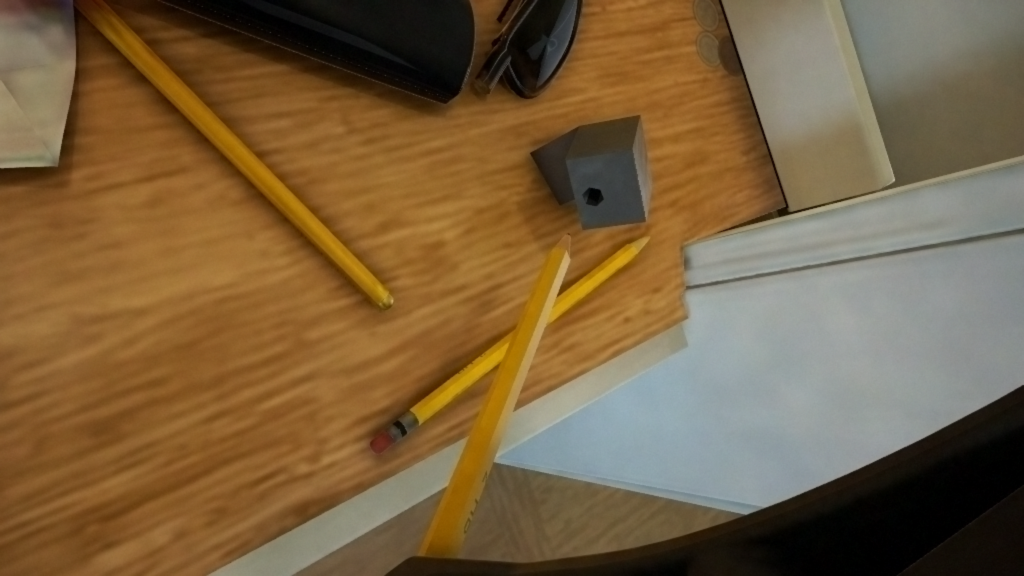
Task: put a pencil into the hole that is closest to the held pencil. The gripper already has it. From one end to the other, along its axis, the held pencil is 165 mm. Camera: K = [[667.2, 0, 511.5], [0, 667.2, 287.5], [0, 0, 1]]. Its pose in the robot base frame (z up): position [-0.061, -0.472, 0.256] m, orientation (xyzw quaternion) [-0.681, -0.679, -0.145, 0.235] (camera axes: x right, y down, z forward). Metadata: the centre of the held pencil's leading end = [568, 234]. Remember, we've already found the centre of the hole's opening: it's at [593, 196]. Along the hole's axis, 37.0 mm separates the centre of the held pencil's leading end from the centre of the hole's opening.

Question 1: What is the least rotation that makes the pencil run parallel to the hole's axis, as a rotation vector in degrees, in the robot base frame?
[-2, -2, 0]
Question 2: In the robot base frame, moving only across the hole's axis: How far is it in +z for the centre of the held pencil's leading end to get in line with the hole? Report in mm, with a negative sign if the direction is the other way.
0.0
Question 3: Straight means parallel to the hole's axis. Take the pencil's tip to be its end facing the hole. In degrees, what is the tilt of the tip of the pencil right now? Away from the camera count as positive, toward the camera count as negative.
-2°
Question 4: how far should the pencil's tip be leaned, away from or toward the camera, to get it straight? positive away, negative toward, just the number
+2°
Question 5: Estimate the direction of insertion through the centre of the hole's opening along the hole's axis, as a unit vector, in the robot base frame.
[-0.64, 0.59, -0.48]
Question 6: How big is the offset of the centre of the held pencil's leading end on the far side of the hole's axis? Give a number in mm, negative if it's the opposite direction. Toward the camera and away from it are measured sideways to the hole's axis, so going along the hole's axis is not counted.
-3.0
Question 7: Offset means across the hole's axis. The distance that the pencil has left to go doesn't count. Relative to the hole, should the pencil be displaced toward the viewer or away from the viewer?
Away from the viewer
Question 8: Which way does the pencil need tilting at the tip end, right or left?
Left
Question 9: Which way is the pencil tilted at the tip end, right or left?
Right
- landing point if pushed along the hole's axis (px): [584, 187]
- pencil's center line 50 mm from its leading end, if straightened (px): [539, 320]
